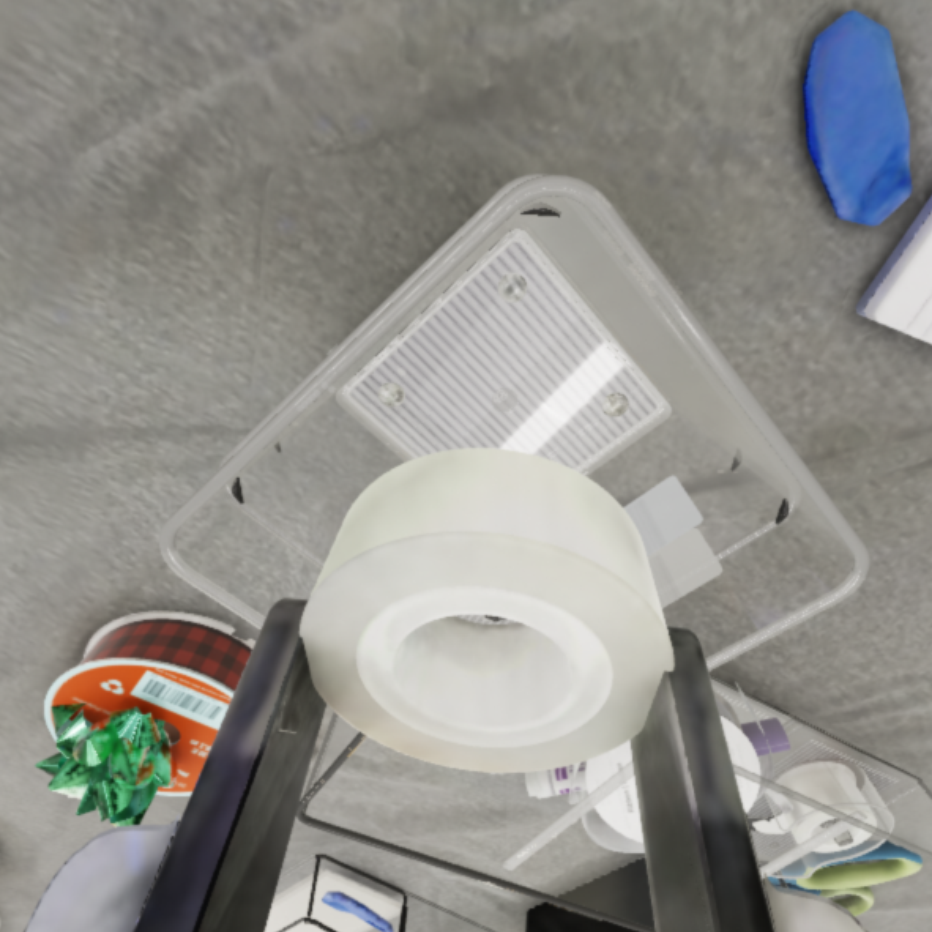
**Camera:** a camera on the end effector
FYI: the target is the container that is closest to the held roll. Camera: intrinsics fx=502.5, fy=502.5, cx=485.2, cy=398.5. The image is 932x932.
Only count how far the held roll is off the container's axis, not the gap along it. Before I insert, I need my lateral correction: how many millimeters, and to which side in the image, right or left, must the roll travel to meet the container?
5.7 mm, right
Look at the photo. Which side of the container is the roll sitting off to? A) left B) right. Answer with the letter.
A
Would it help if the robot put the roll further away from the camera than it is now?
Yes
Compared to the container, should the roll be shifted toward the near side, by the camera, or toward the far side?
Toward the far side, 3.3 mm.
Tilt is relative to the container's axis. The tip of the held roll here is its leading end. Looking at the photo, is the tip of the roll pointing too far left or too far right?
It's pointing too far right.
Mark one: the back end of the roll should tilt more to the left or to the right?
right
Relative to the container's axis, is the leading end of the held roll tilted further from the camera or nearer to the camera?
nearer
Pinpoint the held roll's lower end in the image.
(489, 573)
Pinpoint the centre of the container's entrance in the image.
(520, 564)
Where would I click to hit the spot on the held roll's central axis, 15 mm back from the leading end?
(482, 652)
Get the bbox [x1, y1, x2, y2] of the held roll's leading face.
[339, 446, 646, 668]
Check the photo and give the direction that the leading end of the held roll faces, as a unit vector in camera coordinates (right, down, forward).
[0.07, -0.48, 0.87]
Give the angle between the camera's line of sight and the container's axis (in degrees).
43°
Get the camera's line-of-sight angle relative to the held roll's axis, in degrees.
48°
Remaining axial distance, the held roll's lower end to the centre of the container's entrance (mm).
5.5 mm
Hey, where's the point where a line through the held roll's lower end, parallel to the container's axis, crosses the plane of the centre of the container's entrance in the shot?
(488, 552)
